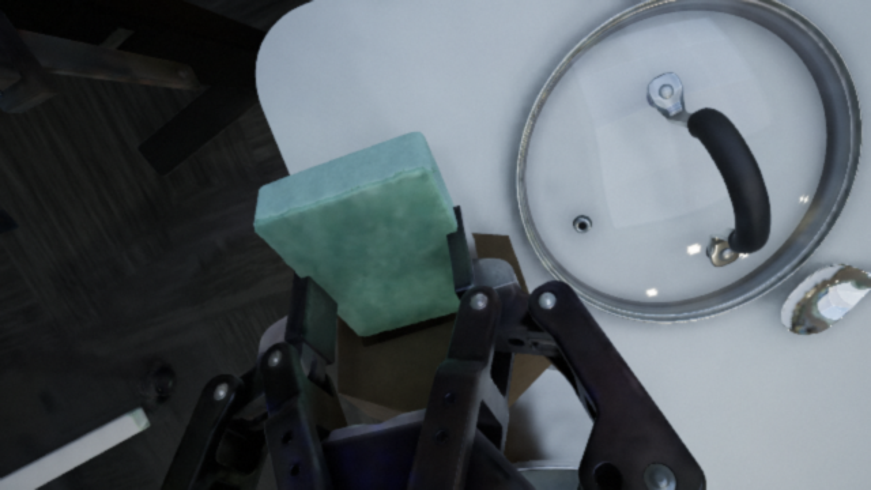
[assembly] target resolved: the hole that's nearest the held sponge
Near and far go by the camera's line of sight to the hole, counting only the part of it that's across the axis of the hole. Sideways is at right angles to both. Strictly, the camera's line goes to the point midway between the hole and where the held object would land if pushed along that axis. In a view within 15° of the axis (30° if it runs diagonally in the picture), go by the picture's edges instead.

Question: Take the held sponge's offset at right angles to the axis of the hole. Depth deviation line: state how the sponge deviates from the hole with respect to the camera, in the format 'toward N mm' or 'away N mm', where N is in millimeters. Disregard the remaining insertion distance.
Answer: away 2 mm
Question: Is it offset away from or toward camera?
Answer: Away
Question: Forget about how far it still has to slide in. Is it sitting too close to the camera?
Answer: No
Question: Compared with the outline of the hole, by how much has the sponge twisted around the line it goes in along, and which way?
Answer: Clockwise, 2°.
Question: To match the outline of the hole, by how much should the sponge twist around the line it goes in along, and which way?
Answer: Anticlockwise, 2°.
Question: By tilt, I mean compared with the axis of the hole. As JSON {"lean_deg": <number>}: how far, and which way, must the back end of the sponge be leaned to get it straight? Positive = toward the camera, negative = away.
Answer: {"lean_deg": -2}
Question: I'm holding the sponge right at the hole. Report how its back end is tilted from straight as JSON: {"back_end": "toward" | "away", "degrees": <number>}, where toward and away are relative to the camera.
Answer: {"back_end": "toward", "degrees": 2}
